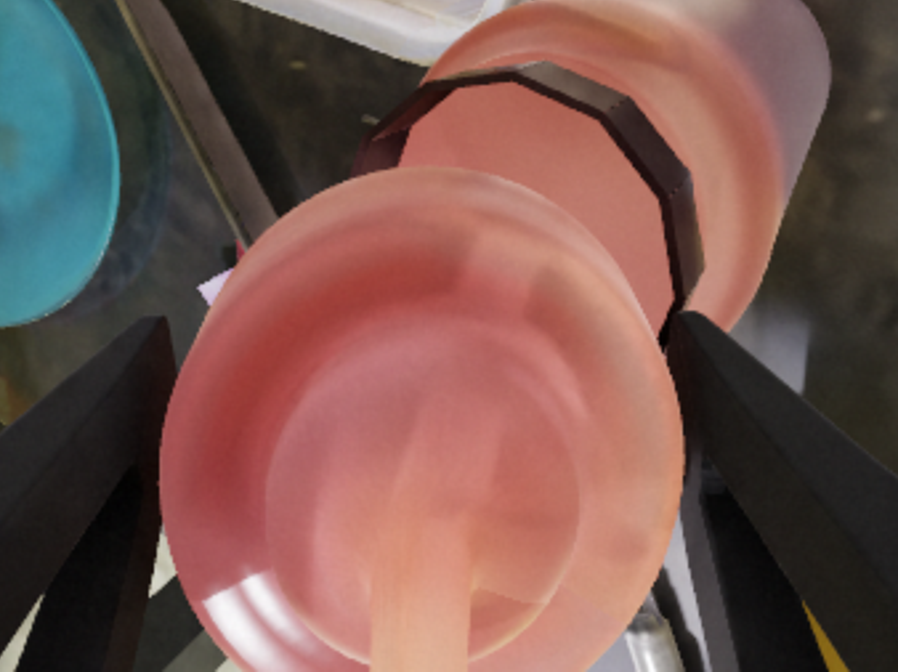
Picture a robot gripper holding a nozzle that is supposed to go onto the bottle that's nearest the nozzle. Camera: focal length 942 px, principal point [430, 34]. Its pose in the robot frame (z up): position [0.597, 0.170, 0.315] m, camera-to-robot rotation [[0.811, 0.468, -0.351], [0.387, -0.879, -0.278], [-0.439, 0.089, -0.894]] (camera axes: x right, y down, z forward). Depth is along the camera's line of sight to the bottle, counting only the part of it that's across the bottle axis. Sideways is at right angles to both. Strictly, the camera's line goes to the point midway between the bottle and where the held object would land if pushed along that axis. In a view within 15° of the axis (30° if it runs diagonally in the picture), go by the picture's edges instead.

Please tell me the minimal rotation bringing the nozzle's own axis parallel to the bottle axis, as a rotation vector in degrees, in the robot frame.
[11, -24, 0]
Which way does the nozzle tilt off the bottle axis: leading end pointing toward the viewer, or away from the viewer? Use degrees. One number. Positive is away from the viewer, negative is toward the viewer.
19
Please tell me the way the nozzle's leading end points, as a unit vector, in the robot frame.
[-0.40, -0.19, -0.90]
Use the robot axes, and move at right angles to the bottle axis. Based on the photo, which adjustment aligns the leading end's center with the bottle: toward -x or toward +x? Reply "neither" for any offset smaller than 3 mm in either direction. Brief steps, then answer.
Move toward the bottom of the picture ≈ -7.6 mm, along [0.95, -0.32, 0.00]
Move away from the viewer ≈ -8.4 mm, along [-0.32, -0.95, 0.00]
x: -7.6 × 0.95 + -8.4 × -0.32 = -4.5 mm
So: -x
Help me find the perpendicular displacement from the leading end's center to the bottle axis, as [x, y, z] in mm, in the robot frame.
[-4.5, 10.4, 0.0]
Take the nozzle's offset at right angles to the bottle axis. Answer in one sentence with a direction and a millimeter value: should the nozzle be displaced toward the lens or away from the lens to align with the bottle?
It should be displaced 8.4 mm toward the lens.
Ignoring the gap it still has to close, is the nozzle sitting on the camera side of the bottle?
No
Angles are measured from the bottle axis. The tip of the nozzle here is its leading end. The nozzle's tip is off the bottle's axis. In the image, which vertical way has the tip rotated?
Up
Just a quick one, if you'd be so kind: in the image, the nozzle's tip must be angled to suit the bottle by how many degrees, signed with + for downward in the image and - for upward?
+18°
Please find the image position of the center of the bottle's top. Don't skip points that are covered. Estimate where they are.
[495, 253]
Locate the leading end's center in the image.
[422, 403]
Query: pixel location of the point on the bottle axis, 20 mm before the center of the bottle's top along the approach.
[430, 305]
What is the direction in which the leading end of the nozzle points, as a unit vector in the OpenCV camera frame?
[0.00, -0.10, 0.99]
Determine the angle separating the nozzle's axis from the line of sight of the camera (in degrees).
27
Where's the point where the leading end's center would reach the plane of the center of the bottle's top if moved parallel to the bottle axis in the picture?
[492, 334]
